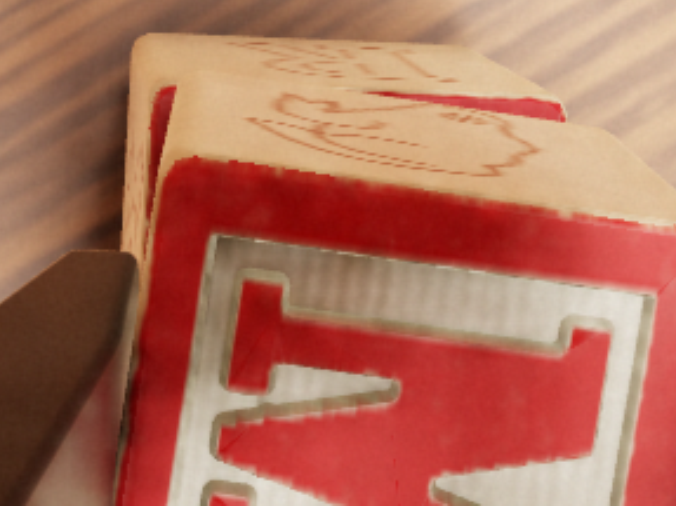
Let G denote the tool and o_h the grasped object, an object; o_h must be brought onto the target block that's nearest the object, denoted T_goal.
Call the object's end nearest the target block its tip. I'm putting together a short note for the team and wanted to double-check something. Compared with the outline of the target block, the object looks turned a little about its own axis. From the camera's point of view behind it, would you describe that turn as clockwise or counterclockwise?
Clockwise
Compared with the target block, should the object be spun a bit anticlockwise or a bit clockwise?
anticlockwise
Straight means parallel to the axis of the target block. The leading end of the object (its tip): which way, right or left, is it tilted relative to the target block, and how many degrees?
Right, 5.7°
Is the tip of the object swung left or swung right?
It's swung right.
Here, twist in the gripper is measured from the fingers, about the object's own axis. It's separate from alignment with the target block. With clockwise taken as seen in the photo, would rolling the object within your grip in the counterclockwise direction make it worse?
No
